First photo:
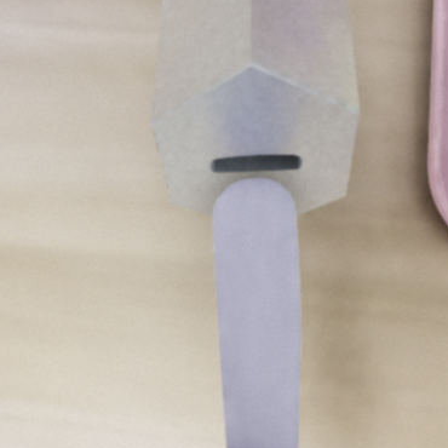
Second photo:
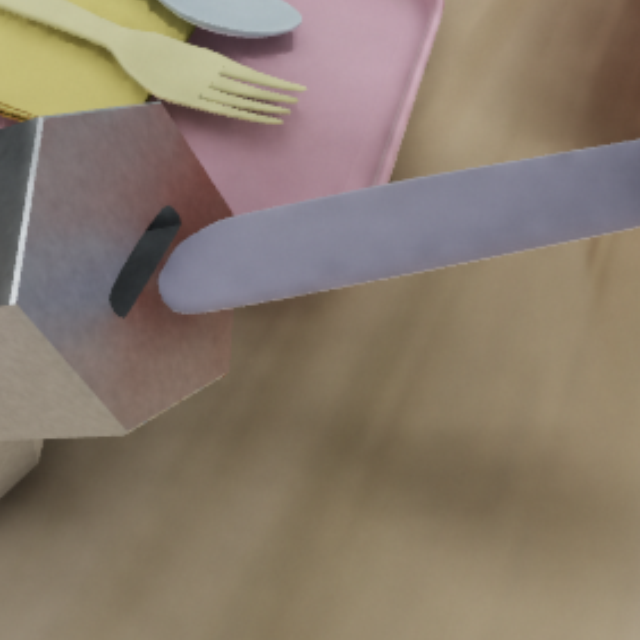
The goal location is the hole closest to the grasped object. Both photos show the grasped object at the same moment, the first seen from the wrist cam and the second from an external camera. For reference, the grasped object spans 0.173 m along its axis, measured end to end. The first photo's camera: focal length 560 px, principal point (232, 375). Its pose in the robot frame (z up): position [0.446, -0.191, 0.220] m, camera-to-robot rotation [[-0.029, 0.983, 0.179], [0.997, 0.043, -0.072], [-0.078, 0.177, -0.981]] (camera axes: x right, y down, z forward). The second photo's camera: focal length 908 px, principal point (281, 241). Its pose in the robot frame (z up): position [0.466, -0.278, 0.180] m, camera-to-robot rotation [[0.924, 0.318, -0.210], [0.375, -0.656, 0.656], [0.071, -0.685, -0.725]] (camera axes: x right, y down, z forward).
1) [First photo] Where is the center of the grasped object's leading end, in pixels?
(255, 180)

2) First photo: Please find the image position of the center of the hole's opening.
(255, 163)

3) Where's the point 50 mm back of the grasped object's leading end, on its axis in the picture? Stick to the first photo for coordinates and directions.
(255, 367)

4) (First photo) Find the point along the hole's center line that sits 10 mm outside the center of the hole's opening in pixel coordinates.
(255, 196)

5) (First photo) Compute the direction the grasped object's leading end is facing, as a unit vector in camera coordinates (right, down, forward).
[0.01, -0.92, 0.39]

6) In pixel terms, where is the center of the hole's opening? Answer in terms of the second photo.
(145, 257)

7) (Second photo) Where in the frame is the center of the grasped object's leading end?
(168, 267)

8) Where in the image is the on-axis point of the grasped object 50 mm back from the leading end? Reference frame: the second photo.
(485, 213)

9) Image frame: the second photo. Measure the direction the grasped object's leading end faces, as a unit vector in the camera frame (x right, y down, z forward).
[-0.83, 0.15, 0.54]

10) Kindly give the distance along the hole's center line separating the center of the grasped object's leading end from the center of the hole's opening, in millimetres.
2.9 mm

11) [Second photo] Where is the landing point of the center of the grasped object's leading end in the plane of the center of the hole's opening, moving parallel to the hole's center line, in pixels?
(153, 270)

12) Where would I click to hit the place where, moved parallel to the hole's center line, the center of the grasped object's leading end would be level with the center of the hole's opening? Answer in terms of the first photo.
(254, 170)

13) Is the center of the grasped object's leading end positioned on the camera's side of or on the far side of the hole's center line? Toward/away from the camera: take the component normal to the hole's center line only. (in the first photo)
Far side

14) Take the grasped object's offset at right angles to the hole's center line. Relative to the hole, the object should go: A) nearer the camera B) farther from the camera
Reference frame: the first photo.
A

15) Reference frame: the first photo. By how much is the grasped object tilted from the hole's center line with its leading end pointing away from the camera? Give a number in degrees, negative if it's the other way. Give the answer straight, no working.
0

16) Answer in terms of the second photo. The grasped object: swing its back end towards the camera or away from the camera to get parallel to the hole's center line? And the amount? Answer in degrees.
0°
